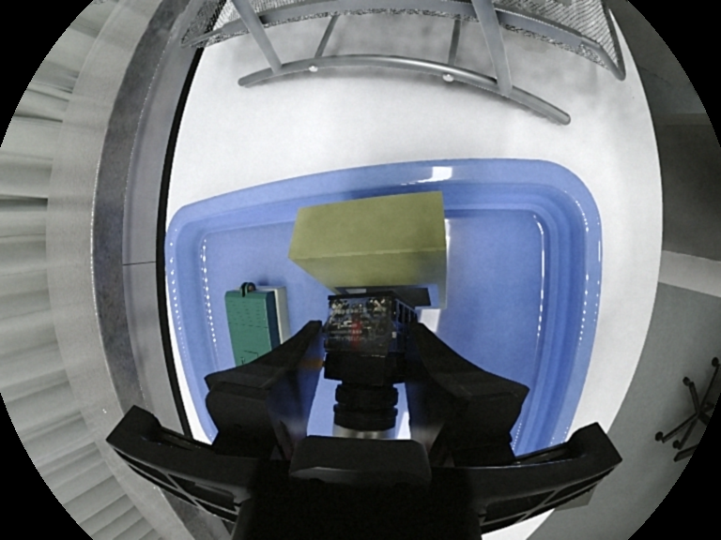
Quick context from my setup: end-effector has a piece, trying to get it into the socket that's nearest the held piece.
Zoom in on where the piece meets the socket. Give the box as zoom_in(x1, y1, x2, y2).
zoom_in(240, 260, 500, 520)
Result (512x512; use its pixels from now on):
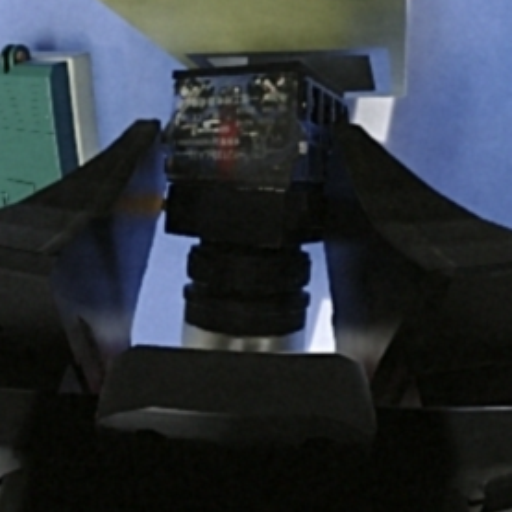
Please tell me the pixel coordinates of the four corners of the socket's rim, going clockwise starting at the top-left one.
(205, 58), (368, 54), (376, 91), (245, 92)
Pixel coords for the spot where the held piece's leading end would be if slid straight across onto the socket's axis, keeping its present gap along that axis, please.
(297, 83)
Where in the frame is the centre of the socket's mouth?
(298, 76)
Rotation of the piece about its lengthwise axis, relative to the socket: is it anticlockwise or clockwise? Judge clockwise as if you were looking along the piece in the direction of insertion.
Anticlockwise
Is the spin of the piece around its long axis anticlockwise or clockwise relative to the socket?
Anticlockwise
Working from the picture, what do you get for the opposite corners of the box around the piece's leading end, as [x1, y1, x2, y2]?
[172, 59, 344, 96]
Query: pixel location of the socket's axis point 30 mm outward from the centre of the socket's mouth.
(291, 197)
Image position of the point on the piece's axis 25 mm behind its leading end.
(255, 181)
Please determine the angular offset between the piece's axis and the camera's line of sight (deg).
76
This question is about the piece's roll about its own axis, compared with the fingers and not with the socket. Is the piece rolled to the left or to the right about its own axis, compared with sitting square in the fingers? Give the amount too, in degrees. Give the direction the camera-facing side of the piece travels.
28 degrees left
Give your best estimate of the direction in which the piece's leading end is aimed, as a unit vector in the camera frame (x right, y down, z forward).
[0.07, -0.94, 0.35]
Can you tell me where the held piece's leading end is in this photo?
(261, 81)
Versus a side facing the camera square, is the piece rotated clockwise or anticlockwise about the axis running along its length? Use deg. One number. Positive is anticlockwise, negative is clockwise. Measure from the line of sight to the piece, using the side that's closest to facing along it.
28
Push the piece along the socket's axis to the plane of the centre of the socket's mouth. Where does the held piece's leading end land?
(262, 74)
